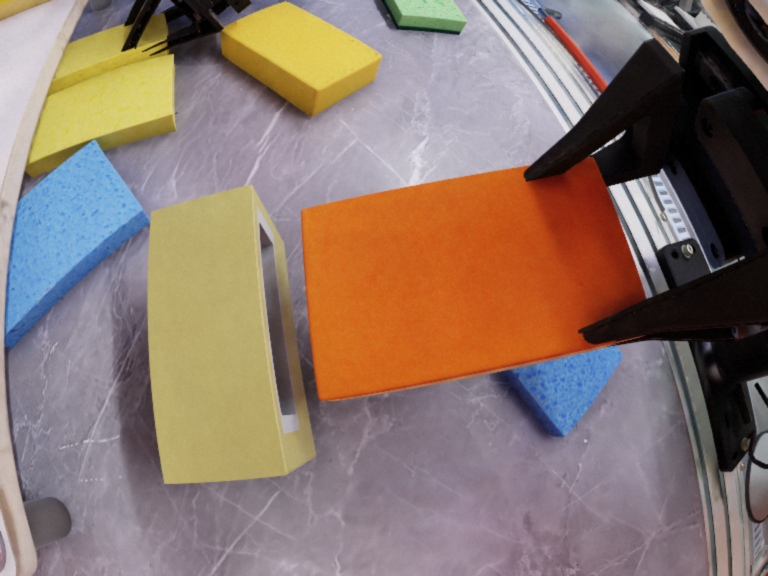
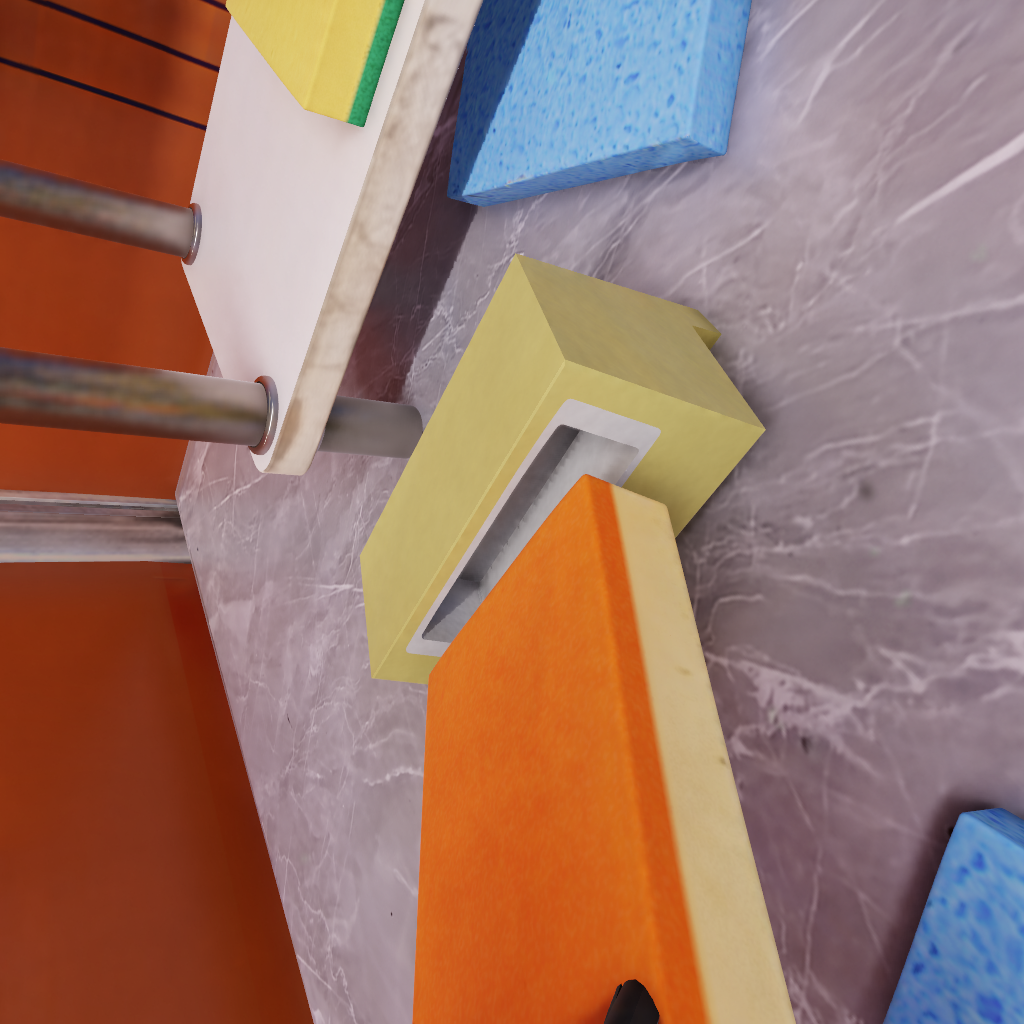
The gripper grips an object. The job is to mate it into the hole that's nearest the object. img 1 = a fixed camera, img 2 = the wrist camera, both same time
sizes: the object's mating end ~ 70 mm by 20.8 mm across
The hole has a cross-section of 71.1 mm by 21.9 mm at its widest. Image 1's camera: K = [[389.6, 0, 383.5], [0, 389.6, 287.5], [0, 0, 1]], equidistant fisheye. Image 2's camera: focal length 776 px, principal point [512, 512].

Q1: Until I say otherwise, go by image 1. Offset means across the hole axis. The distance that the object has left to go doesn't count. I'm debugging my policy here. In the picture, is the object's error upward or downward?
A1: Upward
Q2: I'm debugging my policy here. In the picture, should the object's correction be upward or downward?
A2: Downward
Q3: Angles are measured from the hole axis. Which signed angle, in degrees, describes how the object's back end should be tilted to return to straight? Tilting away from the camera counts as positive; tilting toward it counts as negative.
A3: +10°
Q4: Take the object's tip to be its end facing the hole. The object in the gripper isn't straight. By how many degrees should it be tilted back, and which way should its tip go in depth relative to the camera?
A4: 10°, tip toward the camera
